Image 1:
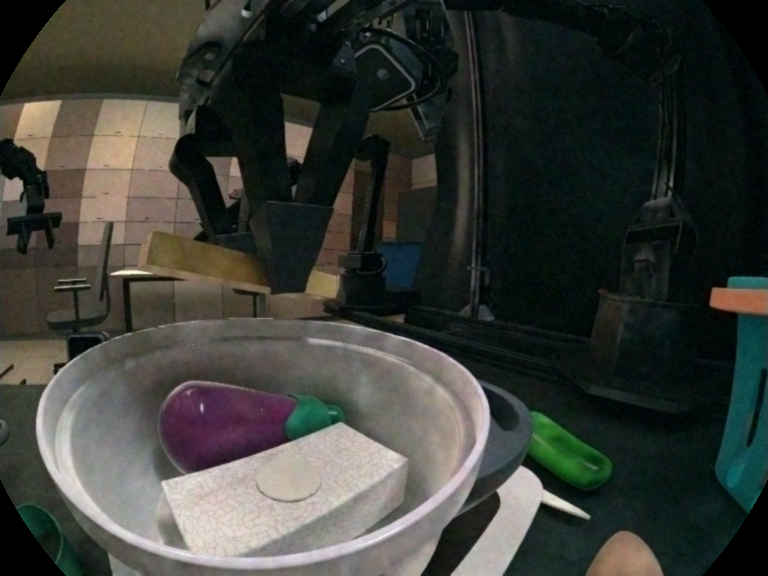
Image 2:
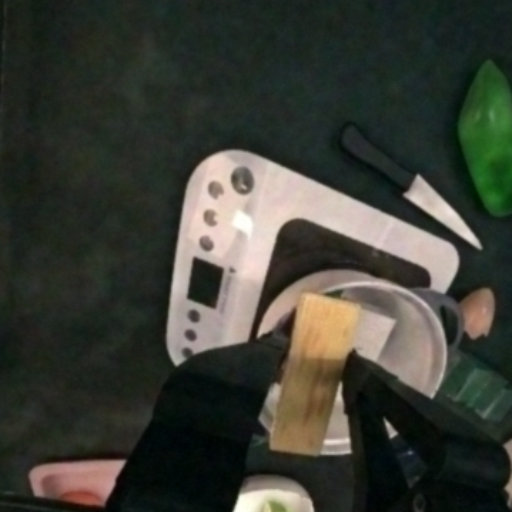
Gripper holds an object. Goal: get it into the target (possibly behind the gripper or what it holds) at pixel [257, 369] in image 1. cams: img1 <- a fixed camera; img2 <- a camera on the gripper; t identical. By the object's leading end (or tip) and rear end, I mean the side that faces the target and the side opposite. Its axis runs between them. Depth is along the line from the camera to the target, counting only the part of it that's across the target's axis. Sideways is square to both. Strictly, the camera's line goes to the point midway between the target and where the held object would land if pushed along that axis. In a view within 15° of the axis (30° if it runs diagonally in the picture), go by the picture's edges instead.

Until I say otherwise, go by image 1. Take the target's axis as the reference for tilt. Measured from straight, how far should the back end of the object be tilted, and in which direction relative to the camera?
11°, toward the camera
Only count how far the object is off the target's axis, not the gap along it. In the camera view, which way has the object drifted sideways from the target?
To the left
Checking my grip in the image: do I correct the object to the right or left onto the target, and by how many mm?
Right, 4.2 mm
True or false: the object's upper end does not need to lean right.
true
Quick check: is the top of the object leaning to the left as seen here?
No.
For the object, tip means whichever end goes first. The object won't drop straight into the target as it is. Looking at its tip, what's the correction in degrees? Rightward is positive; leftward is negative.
+7°
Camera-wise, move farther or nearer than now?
Nearer
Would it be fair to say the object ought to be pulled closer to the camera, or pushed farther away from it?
pulled
